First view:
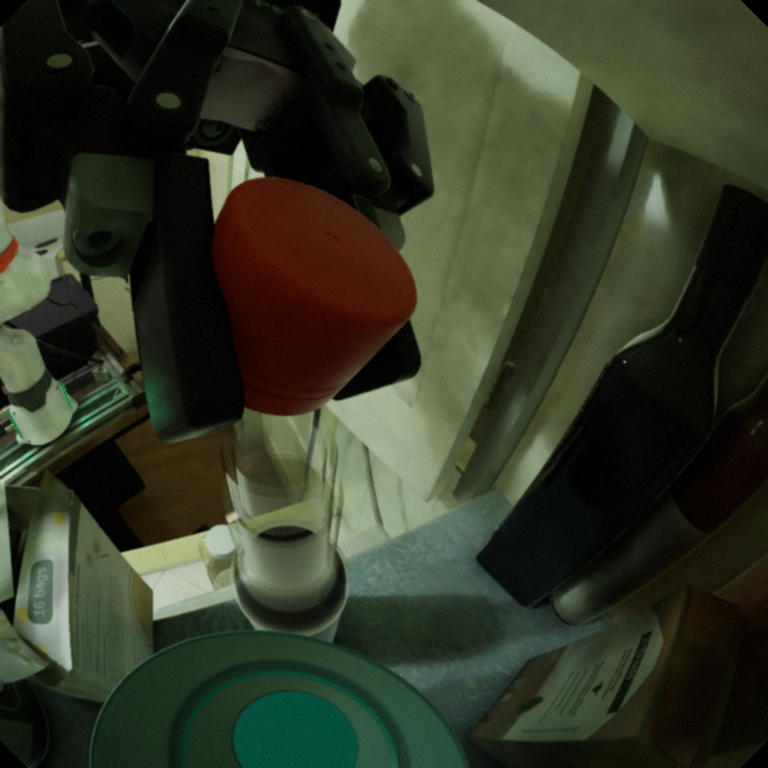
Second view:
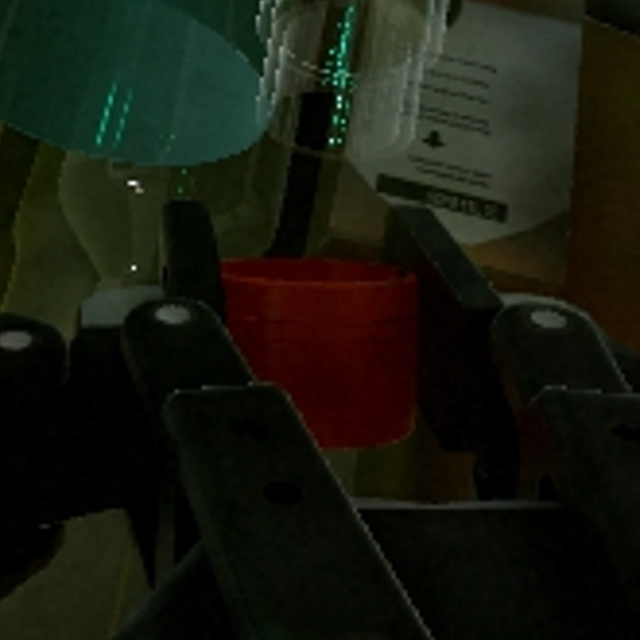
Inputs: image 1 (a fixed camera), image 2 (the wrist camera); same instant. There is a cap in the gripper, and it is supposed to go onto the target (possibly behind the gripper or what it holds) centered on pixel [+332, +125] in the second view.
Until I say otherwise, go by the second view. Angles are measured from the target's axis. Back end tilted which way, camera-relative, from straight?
Away from the camera.
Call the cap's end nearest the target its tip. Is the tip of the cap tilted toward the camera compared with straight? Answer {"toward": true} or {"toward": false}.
{"toward": true}
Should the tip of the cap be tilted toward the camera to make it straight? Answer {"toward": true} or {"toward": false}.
{"toward": false}
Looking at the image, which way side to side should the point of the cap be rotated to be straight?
Right
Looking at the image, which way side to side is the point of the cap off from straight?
Left
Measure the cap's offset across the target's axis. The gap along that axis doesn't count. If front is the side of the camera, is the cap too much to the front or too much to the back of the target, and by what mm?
Too much to the front, 2.9 mm.
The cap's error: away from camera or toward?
Toward the camera.
